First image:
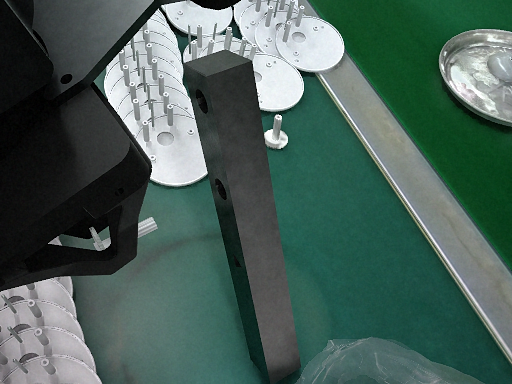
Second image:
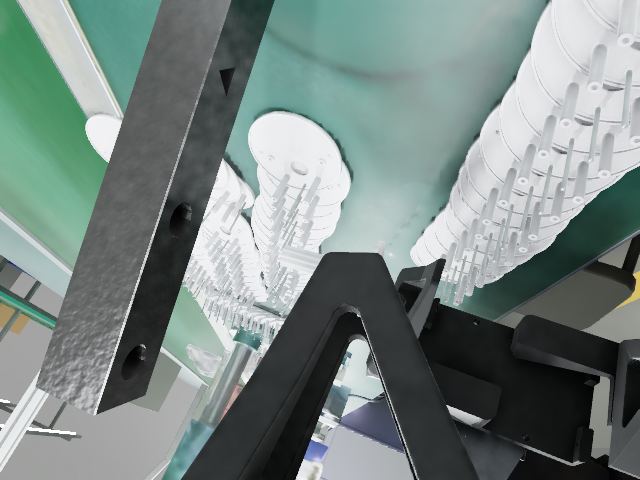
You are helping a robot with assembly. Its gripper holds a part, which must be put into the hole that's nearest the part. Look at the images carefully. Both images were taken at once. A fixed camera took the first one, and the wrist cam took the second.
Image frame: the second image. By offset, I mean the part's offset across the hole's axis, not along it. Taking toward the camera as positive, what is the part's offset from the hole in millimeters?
3.2 mm
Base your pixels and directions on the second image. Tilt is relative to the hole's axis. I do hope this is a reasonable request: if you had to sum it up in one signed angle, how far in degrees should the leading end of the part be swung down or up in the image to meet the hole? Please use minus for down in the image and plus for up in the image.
+3°
